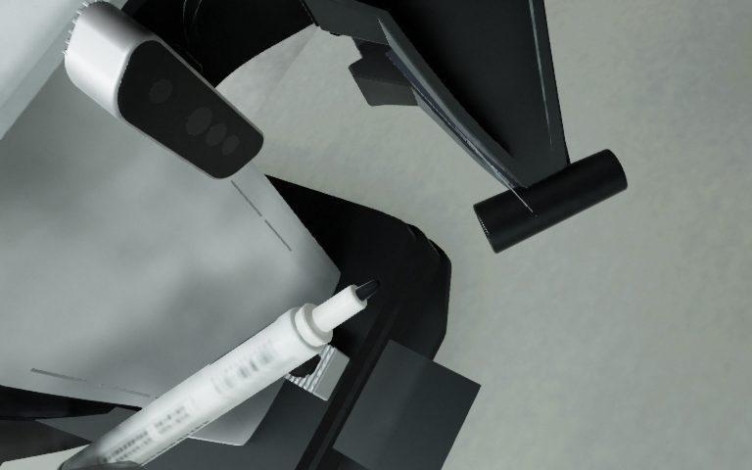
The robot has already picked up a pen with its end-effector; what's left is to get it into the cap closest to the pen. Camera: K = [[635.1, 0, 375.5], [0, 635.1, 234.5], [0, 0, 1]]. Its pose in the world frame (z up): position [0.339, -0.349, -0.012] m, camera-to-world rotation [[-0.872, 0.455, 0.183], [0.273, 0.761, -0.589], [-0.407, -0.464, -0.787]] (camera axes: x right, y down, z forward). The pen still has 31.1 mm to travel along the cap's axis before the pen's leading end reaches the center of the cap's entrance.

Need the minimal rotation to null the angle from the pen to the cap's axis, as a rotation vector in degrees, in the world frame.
[0, -15, 0]
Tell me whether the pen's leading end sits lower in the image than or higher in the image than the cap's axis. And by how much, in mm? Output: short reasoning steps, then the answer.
Leading end at (380, 281), cap at (483, 229)
Gap along the axis ≈ 31.1 mm
Pushed straight in, it lands at (485, 232)
Its miss has a component of 3.3 px down in the image
Scale that way ≈ 3.8 px/mm
Offset = 3.3 / 3.8 = 0.9 mm
Answer: 0.9 mm lower
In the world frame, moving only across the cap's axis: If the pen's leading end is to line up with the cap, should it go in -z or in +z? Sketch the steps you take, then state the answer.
Move down in the image ≈ -0.9 mm, along [0.03, 0.84, -0.54]
Move away from the camera ≈ -1.4 mm, along [0.05, -0.54, -0.84]
z: -0.9 × -0.54 + -1.4 × -0.84 = 1.7 mm
Answer: +z
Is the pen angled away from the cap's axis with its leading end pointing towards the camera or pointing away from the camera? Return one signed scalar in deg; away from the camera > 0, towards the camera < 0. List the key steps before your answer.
If it were straight, the pen would be seen about 99° from end-on
It's seen about 112° from end-on
Its rear end leans 112 - 99 = 13° away from the camera, so its leading end points towards the camera
Answer: -13
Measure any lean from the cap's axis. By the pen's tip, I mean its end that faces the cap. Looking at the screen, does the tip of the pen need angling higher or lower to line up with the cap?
Lower
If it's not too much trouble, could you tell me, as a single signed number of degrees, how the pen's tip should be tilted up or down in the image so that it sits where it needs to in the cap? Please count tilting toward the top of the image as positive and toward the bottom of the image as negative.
-8°
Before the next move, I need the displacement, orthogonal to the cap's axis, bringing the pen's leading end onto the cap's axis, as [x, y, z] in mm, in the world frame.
[-0.1, 0.0, 1.6]
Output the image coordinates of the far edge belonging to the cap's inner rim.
(483, 230)
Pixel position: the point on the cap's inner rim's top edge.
(474, 209)
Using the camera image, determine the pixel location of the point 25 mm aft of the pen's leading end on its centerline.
(312, 326)
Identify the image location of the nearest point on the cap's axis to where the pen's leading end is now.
(378, 279)
